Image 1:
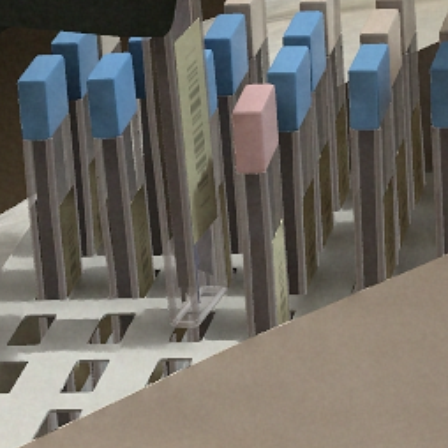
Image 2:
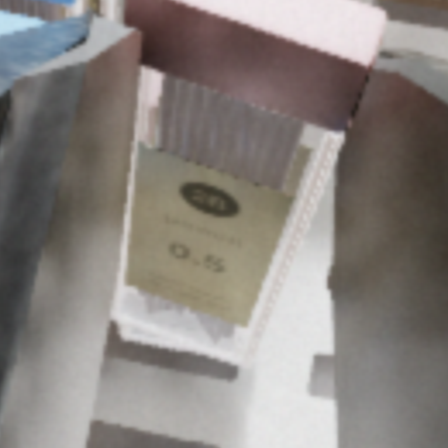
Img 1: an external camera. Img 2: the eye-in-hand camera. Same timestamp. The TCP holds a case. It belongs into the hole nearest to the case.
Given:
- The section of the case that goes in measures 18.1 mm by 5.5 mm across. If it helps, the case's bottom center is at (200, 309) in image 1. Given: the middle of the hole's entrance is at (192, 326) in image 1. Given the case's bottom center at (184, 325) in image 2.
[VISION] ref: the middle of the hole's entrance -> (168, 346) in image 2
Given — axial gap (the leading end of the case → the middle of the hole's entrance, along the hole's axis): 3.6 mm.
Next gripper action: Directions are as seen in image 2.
Tilt the case's rear end 3 degrees to the left, pivoting on its bottom. Turn it 8 degrees anticlockwise, as seen from its rear end. Move the case 1.8 mm to the left and 1.6 mm nearer to the camera. Then slide it straight in.
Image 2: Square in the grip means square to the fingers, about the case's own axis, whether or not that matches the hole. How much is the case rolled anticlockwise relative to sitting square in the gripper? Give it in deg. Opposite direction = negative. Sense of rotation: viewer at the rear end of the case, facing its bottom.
-15
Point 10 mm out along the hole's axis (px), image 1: (188, 271)
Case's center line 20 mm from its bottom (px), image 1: (189, 199)
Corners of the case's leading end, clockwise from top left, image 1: (199, 290), (229, 291), (200, 328), (169, 328)
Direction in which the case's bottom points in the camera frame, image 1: [0.10, 0.94, 0.34]
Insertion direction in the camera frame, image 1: [0.08, 0.95, 0.29]
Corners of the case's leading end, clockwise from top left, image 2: (122, 280), (263, 331), (248, 371), (105, 318)
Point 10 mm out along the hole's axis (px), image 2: (169, 319)
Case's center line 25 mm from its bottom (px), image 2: (201, 250)
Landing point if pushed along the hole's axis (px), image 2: (184, 335)
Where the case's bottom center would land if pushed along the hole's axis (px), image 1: (201, 329)
